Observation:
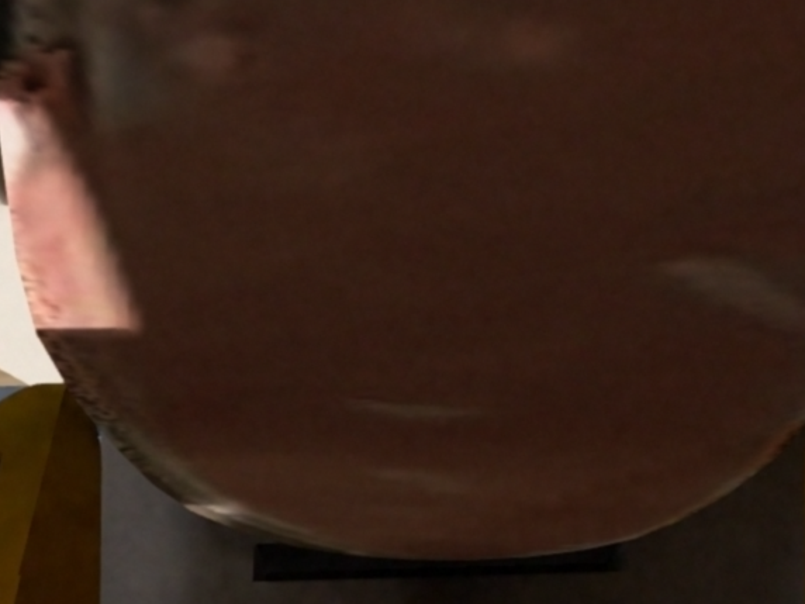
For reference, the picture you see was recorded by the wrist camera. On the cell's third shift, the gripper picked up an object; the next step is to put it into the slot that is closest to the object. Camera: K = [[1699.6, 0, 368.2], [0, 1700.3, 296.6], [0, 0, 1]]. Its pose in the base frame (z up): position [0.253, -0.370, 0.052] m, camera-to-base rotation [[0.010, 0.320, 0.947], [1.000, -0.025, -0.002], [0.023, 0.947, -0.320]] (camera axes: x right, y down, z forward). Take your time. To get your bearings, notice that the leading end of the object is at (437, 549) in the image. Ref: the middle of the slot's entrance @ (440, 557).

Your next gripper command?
Turn the object 2° anticlockwise, as seen from its rear end. Then push it straight in.
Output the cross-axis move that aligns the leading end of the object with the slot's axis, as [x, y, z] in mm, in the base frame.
[0.0, 0.5, 0.6]
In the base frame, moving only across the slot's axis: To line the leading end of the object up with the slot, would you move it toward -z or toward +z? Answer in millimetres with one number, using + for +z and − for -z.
0.6
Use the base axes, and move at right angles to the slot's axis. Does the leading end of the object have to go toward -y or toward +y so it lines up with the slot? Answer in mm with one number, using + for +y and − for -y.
0.5
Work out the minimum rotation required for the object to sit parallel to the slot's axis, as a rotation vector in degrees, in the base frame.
[0, -2, 0]
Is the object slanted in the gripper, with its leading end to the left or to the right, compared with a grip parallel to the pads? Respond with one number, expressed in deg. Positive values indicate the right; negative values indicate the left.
-2
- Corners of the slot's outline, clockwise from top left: (252, 544), (626, 533), (629, 571), (252, 581)
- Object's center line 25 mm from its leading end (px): (440, 516)
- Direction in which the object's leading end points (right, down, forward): [0.02, 0.29, 0.96]
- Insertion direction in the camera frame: [0.02, 0.32, 0.95]
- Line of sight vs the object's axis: 8°
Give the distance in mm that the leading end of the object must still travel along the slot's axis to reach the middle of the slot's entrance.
Can't tell exactly when looking along the axis: roughly 0 to 6 mm. A look from the side would settle it.
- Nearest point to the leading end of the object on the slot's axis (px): (441, 554)
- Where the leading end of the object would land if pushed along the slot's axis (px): (436, 552)
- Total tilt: 2°
